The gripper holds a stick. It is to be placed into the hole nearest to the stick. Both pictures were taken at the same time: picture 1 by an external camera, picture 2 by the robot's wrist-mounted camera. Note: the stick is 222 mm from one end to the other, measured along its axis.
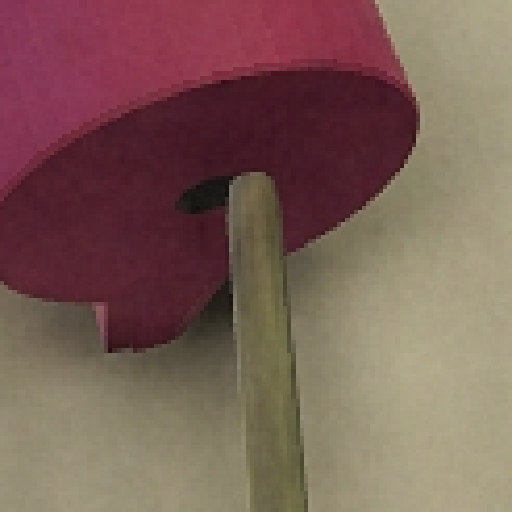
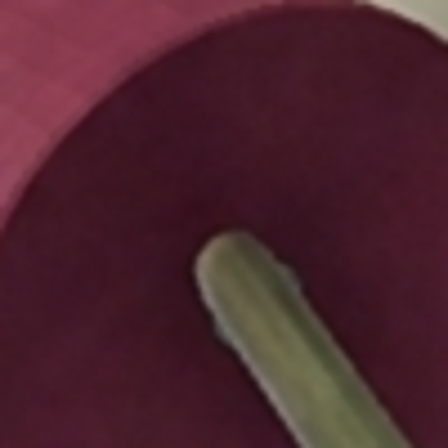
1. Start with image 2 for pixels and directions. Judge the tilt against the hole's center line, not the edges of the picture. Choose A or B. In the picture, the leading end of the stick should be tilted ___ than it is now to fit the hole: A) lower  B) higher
A

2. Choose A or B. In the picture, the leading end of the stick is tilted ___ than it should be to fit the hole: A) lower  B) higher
B

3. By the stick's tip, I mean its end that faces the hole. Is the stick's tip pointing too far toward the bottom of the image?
No

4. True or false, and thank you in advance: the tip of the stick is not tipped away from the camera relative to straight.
True

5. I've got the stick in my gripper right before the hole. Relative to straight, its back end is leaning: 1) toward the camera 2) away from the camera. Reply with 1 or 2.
2

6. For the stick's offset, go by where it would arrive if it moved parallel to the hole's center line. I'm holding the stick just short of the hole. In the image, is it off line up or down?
up

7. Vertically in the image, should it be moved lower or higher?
Lower

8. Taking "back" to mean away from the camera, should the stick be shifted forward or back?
back
